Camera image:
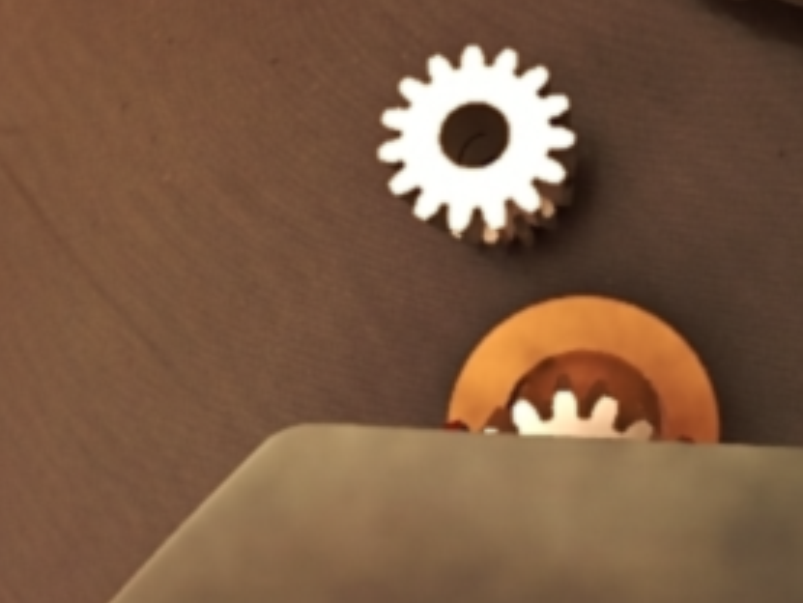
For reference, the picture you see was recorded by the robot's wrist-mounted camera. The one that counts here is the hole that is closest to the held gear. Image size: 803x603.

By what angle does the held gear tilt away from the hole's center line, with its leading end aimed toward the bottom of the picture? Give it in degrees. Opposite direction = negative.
-1
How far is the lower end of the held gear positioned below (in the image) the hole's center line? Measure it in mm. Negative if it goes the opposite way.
2.9
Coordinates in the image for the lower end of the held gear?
(569, 467)
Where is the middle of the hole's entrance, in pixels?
(584, 435)
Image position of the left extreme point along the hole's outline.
(498, 435)
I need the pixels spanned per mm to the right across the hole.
3.8
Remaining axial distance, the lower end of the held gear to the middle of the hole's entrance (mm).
Unclear when looking along the axis: roughly 11 to 29 mm. A side view would settle it.
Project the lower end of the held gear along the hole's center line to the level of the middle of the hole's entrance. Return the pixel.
(569, 446)
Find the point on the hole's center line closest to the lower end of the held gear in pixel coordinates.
(586, 454)
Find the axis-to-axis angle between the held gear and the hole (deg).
1 deg
